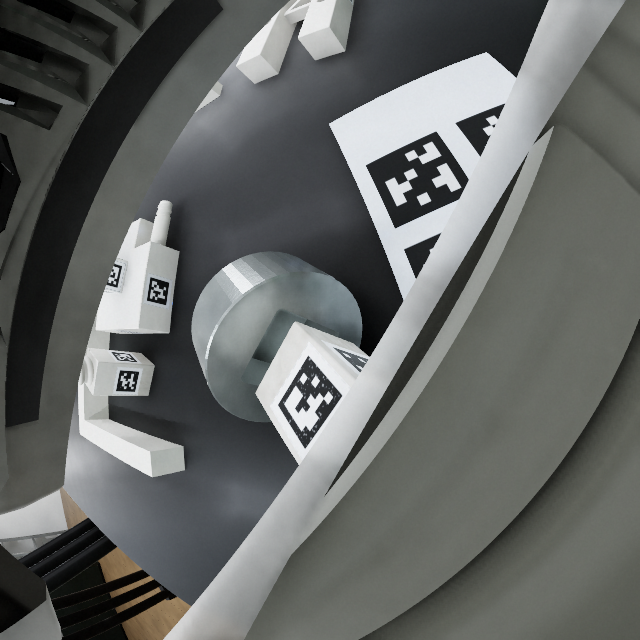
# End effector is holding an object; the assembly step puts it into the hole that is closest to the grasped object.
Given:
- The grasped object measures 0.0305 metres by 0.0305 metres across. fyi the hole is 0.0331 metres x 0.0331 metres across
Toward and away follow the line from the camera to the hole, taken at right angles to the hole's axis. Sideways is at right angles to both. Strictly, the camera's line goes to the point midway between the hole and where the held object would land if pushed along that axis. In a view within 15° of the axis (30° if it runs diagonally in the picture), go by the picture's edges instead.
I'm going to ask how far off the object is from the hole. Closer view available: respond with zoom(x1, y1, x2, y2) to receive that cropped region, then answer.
zoom(220, 260, 420, 460)
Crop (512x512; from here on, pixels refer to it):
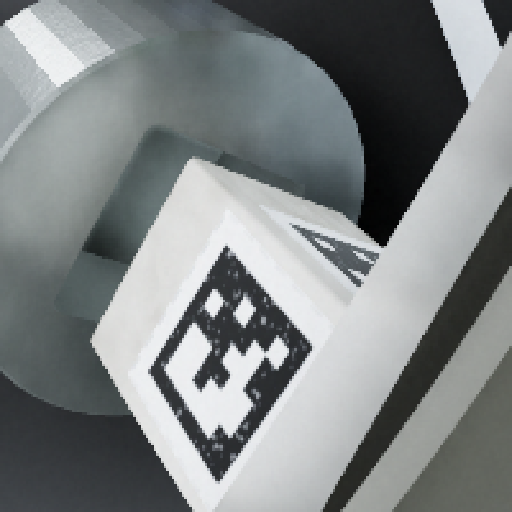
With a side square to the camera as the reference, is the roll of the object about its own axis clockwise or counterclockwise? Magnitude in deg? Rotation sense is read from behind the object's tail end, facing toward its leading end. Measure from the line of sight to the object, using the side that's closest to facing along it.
26° counterclockwise
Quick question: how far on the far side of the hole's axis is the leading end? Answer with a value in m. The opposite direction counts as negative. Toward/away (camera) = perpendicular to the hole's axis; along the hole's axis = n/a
-0.003
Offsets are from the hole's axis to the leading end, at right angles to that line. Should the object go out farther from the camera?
Yes
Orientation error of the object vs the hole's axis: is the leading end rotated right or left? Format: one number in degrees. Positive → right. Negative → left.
0
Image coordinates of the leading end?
(220, 274)
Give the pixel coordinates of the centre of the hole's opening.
(184, 247)
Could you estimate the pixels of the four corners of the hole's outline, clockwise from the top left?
(151, 120), (308, 187), (211, 347), (48, 310)
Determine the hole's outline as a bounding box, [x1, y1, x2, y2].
[48, 120, 308, 347]
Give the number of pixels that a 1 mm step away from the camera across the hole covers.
4.8
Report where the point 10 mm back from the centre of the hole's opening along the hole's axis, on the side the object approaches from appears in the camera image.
(213, 281)
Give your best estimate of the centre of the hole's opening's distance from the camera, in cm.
12.7 cm
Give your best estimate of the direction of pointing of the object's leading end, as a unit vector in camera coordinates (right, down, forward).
[-0.49, -0.42, 0.76]
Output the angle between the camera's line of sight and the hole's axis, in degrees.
42
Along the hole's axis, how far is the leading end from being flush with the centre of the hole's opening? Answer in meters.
0.012 m
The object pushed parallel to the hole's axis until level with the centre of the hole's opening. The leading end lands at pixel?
(182, 232)
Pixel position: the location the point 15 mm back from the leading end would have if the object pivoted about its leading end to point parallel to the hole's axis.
(273, 335)
